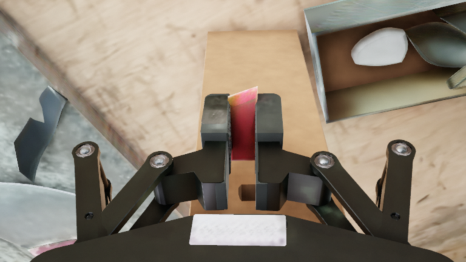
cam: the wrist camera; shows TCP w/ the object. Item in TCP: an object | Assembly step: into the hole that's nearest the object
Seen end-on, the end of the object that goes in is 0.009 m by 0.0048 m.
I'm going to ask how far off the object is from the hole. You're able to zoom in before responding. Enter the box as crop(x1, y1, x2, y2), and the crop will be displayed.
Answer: crop(170, 70, 340, 240)
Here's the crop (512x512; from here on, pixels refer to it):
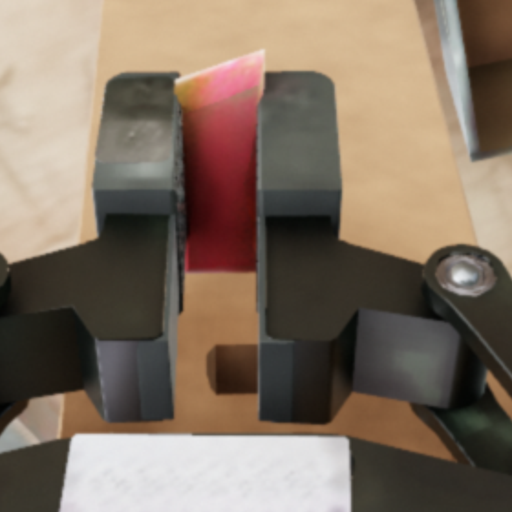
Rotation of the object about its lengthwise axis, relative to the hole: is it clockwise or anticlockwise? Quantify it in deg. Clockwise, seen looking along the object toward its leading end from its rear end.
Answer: 2° clockwise
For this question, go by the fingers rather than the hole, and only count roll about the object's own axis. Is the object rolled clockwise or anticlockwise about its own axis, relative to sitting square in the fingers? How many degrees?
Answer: 0°
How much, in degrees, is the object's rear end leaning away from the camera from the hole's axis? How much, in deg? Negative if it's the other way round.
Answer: 2
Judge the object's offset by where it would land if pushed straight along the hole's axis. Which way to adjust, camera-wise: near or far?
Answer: Near.
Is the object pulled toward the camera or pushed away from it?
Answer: pushed
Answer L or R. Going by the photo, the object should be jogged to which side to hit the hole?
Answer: R
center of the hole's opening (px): (258,368)
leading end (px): (222,267)
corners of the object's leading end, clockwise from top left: (184,255), (260,255), (261,280), (182,280)
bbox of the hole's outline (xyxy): [205, 343, 314, 394]
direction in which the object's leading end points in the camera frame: [0.03, 0.81, 0.59]
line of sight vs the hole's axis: 44°
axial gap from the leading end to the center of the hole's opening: 12 mm
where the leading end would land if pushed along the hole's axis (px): (223,341)
